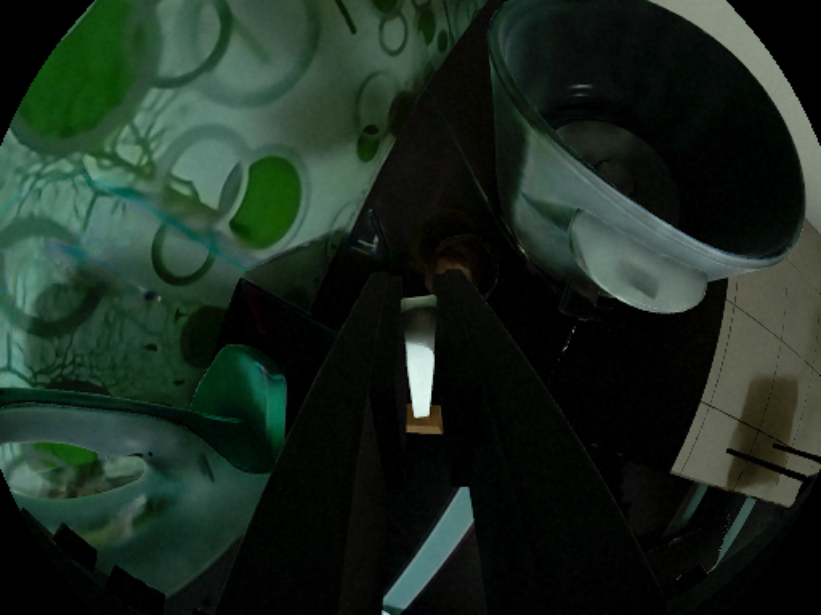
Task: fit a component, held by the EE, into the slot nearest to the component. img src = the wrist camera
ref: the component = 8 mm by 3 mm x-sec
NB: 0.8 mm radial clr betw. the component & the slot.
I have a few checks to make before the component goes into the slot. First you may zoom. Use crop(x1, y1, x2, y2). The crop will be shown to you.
crop(370, 340, 540, 510)
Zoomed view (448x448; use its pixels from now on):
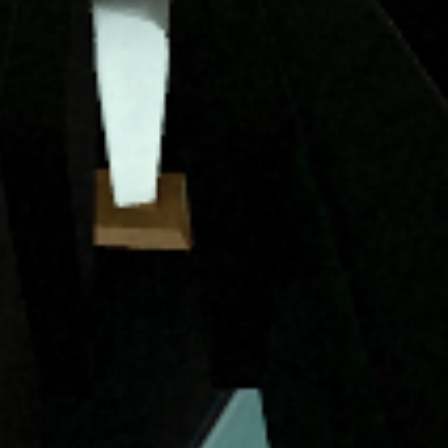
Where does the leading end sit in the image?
[134, 196]
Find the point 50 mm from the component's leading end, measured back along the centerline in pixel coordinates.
[133, 126]
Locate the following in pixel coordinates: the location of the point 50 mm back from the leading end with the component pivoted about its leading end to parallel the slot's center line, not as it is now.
[89, 129]
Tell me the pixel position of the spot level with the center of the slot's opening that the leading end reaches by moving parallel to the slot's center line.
[136, 199]
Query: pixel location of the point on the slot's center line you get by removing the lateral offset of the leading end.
[136, 194]
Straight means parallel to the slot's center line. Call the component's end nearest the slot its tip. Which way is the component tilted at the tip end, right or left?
Left
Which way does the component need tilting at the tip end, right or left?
Right
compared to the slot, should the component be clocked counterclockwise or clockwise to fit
clockwise
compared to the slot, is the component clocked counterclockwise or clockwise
counterclockwise
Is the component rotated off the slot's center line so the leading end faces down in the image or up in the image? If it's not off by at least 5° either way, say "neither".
neither
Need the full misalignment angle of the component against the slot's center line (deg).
7.0°
